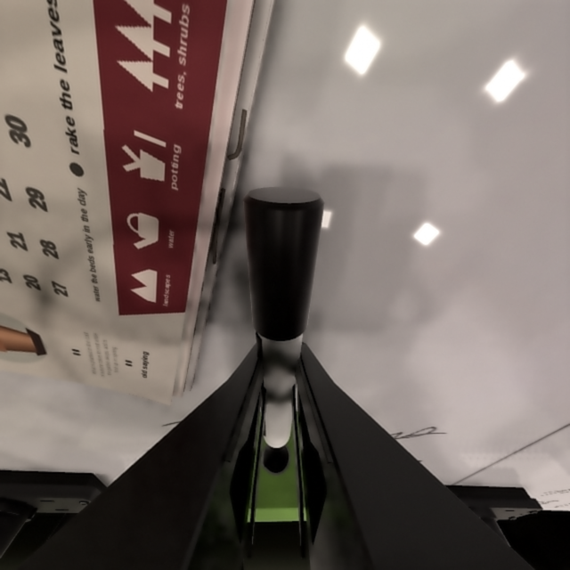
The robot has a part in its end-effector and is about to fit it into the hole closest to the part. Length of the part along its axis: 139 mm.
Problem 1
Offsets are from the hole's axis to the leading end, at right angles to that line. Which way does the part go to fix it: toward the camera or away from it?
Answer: Toward the camera, 2.4 mm.

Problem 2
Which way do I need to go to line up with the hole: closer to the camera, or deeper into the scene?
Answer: Closer to the camera.

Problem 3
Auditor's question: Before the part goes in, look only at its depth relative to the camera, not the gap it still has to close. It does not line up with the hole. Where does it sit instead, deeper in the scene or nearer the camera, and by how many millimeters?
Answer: Deeper in the scene, 2.4 mm

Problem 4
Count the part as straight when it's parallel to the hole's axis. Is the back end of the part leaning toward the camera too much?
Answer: Yes

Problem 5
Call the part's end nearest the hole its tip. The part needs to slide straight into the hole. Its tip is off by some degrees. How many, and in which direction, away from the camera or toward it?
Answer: 2 degrees, away from the camera.
